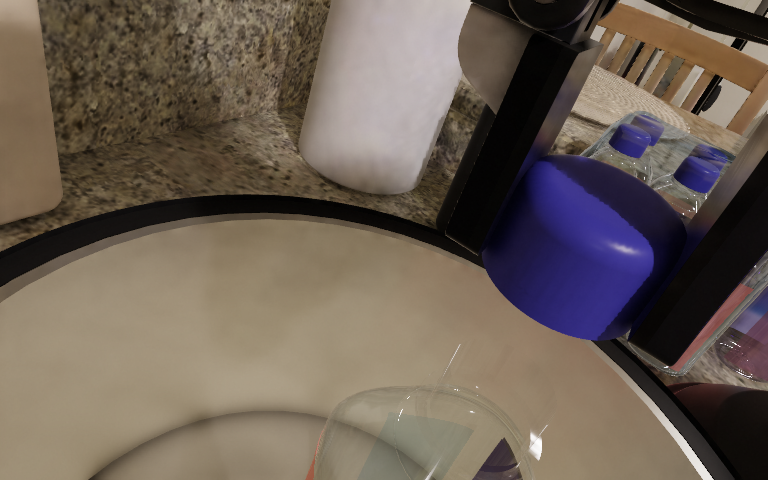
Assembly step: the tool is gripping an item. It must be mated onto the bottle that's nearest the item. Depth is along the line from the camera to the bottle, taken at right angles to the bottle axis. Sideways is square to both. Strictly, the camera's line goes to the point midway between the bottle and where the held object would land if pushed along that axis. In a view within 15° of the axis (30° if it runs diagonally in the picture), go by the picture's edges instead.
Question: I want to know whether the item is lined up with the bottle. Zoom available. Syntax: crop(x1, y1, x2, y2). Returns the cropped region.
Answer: crop(260, 70, 670, 480)
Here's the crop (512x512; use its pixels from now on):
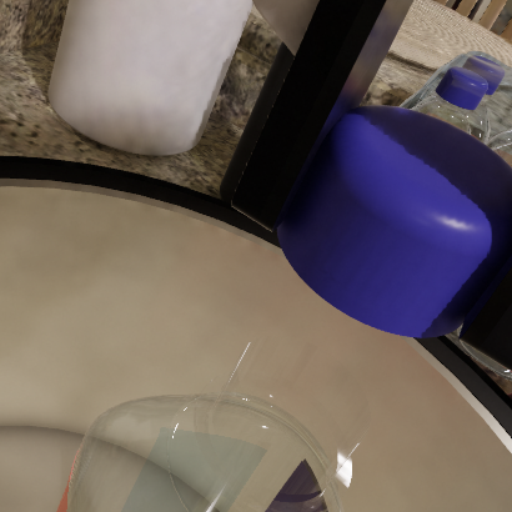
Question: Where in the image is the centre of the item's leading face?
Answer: (371, 258)
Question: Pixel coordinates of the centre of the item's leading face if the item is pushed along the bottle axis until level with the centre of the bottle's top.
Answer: (292, 384)
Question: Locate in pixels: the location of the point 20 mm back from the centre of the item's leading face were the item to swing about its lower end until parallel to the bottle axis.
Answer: (439, 150)
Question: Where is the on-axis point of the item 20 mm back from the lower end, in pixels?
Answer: (438, 155)
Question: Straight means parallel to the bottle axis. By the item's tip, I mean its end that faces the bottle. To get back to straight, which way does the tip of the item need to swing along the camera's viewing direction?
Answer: Toward the camera
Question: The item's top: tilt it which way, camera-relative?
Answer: Away from the camera.
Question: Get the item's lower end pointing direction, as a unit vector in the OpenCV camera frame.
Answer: [-0.26, 0.75, 0.61]
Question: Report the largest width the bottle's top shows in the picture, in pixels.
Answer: 151 px
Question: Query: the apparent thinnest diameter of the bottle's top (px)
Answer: 94 px
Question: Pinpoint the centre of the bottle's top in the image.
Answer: (304, 388)
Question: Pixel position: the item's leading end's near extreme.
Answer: (336, 311)
